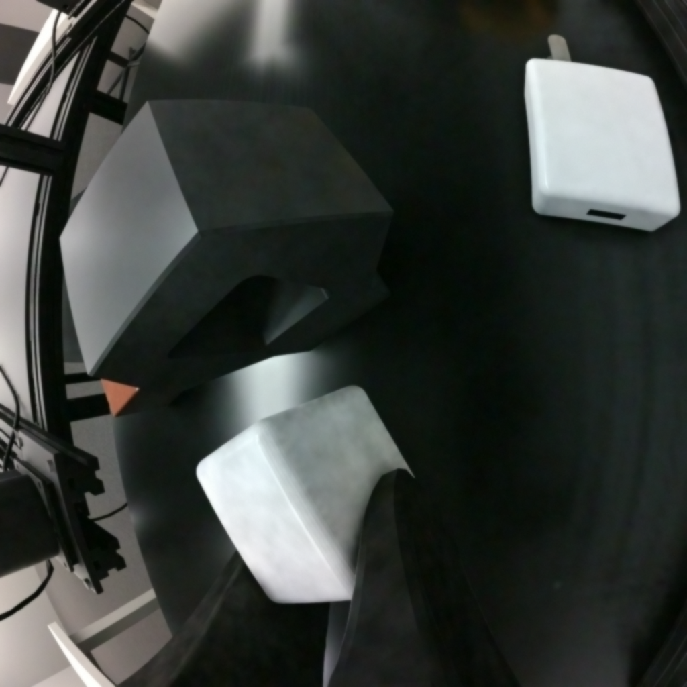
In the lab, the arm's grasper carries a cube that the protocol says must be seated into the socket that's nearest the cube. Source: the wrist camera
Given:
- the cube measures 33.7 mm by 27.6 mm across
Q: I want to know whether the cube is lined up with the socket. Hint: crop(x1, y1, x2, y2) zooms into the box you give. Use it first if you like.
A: crop(40, 230, 450, 640)
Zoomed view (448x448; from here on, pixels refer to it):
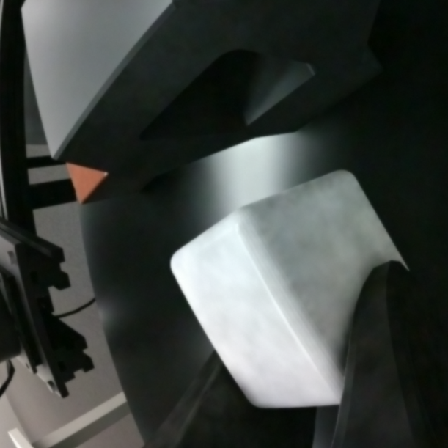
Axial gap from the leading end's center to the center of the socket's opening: 22.2 mm
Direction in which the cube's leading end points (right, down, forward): [-0.49, -0.85, 0.20]
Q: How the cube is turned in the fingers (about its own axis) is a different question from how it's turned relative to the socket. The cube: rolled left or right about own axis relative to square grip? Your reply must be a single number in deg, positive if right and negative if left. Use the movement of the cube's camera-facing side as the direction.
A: -7.7
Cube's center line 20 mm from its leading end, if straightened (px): (310, 299)
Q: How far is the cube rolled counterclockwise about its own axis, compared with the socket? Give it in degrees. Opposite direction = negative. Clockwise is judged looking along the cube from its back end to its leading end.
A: 8.7
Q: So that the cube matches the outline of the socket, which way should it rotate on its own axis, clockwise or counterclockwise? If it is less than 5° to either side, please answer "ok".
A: Clockwise
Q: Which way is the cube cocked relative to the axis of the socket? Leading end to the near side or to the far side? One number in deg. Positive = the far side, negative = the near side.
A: 1.5
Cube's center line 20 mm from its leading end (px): (309, 300)
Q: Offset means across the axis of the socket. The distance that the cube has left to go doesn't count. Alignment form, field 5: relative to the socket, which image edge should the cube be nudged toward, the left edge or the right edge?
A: Right edge
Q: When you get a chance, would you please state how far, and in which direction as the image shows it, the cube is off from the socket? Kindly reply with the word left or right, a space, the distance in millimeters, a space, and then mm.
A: left 6.0 mm
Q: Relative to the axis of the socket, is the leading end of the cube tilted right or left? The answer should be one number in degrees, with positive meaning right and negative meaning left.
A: 0.3
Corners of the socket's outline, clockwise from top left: (132, 141), (229, 46), (324, 67), (239, 131)
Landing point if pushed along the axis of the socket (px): (209, 113)
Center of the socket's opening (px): (235, 100)
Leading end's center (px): (259, 210)
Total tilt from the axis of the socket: 1.6°
